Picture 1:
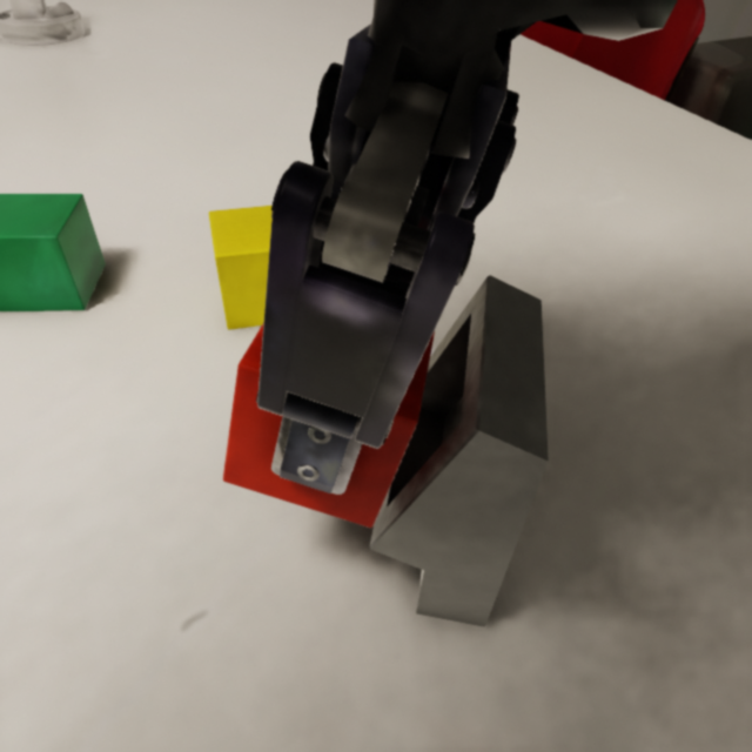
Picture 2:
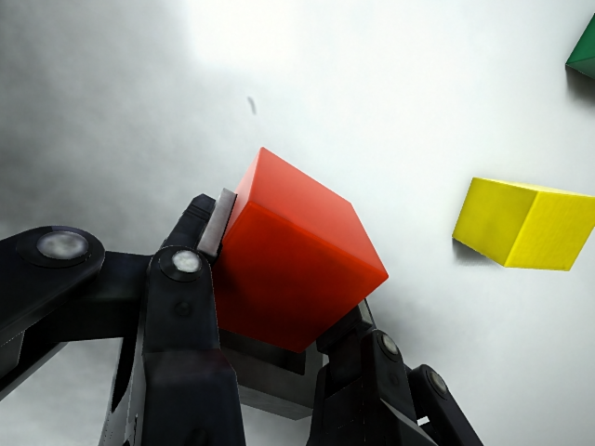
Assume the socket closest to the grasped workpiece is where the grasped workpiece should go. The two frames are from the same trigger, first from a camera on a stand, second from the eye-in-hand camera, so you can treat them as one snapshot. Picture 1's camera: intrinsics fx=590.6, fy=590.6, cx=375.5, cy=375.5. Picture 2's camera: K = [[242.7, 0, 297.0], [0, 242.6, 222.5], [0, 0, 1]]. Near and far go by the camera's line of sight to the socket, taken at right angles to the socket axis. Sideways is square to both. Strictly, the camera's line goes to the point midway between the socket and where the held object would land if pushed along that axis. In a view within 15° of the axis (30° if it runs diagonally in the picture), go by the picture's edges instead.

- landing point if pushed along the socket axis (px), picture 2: [244, 293]
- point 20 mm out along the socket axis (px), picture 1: [375, 385]
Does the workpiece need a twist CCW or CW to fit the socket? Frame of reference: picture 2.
It needs a 4.9° twist CW.
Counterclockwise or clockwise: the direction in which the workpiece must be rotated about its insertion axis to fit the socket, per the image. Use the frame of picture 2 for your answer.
clockwise
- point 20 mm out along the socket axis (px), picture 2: [285, 280]
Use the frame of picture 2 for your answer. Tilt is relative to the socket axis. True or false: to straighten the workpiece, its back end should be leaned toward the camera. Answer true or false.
true
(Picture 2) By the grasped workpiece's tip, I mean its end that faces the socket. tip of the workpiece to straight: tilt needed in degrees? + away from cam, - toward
+9.7°
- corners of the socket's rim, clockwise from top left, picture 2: [232, 241], [311, 280], [304, 376], [189, 333]
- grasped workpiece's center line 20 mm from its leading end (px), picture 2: [274, 255]
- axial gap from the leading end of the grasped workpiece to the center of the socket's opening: 7 mm
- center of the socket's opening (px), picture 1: [429, 409]
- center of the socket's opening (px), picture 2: [264, 301]
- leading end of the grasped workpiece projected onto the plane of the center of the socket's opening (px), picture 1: [426, 432]
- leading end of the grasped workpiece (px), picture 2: [250, 285]
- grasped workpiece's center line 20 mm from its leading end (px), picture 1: [345, 404]
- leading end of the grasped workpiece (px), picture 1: [405, 423]
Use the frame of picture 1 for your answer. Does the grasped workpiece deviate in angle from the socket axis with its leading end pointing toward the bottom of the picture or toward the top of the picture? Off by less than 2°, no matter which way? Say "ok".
up
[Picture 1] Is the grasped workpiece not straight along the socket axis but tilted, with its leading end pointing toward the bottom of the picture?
no
